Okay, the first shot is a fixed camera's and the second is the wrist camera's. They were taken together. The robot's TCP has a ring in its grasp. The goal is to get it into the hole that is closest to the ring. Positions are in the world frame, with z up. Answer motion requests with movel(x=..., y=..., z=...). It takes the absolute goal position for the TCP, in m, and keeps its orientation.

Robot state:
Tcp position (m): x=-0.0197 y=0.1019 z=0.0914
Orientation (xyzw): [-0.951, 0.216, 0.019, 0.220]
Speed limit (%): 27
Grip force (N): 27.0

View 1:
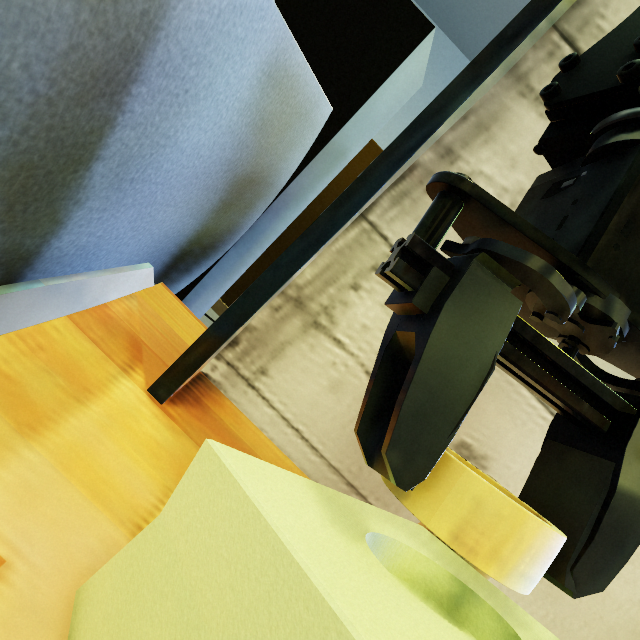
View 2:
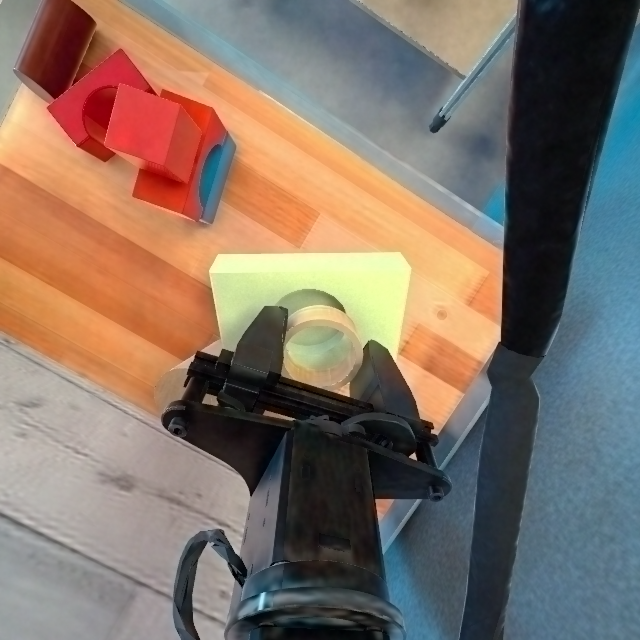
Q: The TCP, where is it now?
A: x=-0.0197 y=0.1019 z=0.0914
